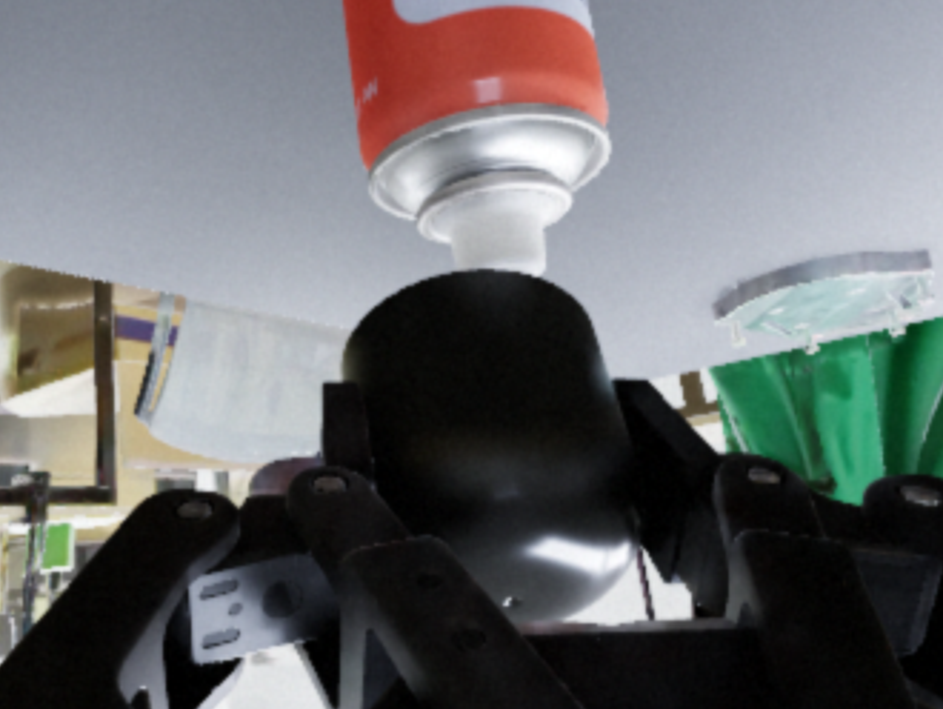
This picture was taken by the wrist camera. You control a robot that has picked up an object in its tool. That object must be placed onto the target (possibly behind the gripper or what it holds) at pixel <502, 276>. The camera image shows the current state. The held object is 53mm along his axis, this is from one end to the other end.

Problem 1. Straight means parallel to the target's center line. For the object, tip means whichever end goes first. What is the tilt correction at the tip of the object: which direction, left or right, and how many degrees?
Right, 2.7°
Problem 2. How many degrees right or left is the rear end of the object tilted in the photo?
2.7° right.
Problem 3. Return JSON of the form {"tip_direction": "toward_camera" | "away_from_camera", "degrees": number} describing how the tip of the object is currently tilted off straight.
{"tip_direction": "away_from_camera", "degrees": 30.3}
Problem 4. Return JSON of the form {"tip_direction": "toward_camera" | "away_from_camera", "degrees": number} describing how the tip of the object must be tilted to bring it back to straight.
{"tip_direction": "toward_camera", "degrees": 30.3}
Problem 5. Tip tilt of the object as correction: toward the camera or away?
As correction, the tip should be tilted 30.3° toward the camera.
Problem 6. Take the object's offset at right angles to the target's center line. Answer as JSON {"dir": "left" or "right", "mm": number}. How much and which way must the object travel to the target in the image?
{"dir": "right", "mm": 10}
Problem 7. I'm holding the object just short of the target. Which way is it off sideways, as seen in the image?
Left.
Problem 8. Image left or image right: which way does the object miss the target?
Image left
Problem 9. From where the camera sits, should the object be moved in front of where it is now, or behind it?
in front
